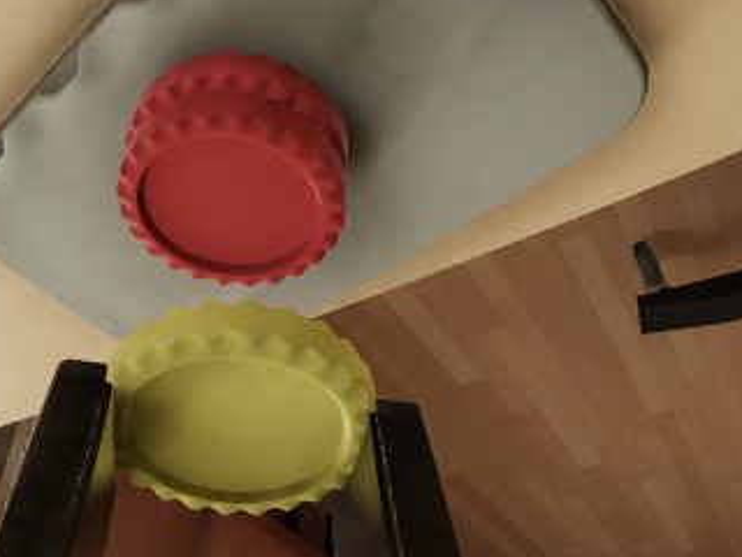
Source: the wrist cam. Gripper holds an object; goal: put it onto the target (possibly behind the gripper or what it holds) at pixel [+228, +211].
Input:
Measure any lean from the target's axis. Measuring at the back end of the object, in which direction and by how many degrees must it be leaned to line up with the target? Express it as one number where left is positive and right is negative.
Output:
+3.5°
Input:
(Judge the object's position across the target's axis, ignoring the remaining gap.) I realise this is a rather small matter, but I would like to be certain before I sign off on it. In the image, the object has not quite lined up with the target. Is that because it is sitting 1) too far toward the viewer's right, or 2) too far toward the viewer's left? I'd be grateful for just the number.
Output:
1
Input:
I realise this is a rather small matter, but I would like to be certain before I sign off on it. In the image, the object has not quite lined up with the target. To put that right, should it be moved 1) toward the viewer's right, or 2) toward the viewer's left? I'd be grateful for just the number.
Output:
2
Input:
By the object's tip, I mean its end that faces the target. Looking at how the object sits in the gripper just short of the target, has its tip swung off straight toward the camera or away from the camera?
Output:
Its tip has swung 9.4° away from the camera.
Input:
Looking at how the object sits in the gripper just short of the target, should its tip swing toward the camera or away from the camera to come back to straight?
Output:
Its tip should swing 9.4° toward the camera.
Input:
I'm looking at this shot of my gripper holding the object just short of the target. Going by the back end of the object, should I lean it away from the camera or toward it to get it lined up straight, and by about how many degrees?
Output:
Away from the camera, 9.4°
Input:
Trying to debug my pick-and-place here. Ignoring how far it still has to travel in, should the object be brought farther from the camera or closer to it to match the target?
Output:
Closer
